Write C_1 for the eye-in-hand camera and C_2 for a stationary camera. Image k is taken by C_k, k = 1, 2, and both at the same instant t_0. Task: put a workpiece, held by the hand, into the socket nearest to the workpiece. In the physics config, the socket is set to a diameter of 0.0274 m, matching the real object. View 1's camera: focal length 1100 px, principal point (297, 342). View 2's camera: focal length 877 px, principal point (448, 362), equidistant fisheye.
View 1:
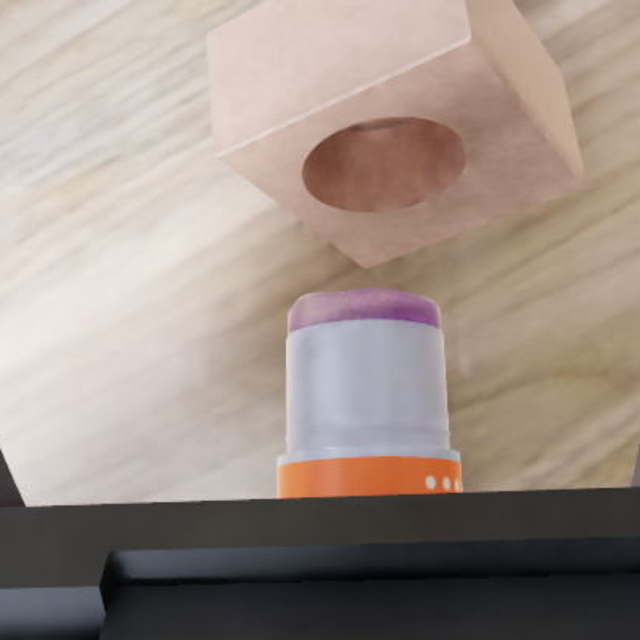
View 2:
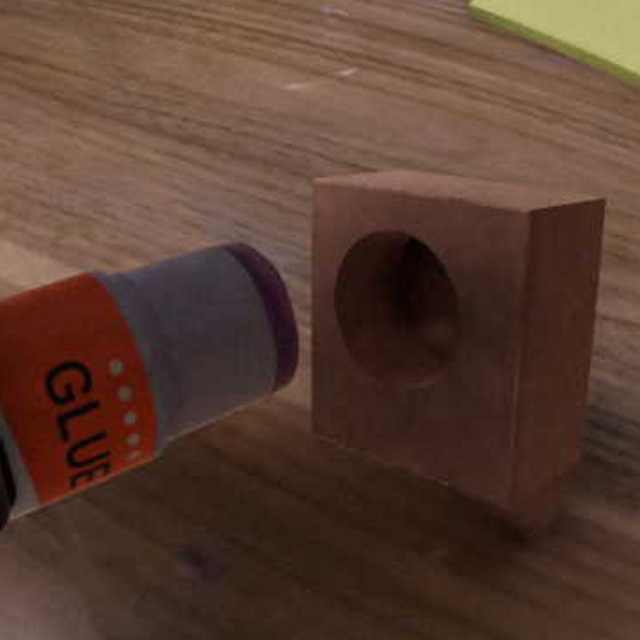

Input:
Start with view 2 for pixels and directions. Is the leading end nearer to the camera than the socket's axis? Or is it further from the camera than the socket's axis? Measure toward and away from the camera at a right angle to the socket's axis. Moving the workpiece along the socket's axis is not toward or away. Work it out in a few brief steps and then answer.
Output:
View 2: leading end at (263, 312), socket at (393, 310)
View 1: leading end at (362, 301), socket at (384, 167)
Let g be the gap along the axis, d the offset away from view 2's camera, and s the offset downward in view 2
s ≈ -5.2 mm
In view 2 it looks 18.9 mm out along the axis: 0.67 g + 0.74 d + 0.02 s = 18.9
In view 1 it looks -6.3 mm across the axis (right is positive): -0.7 d + 0.72 s = -6.3
Solving: g = 24.3 mm, d = 3.7 mm
So: further
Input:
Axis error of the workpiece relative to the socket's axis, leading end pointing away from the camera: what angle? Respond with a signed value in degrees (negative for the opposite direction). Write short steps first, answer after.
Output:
If it were straight, the workpiece would be seen about 50° from end-on
It's seen about 63° from end-on
Its rear end leans 63 - 50 = 13° further from the camera, so its leading end points nearer to the camera
So: -13
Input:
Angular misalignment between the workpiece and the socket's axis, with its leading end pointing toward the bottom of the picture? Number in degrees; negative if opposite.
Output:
-4
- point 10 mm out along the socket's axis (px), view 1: (391, 219)
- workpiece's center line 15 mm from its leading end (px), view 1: (365, 397)
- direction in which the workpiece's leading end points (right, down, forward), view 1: [-0.02, -0.98, 0.22]
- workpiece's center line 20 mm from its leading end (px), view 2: (146, 354)
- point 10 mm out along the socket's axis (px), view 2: (353, 322)
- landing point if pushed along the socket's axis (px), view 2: (370, 285)
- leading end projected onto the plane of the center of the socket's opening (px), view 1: (346, 170)
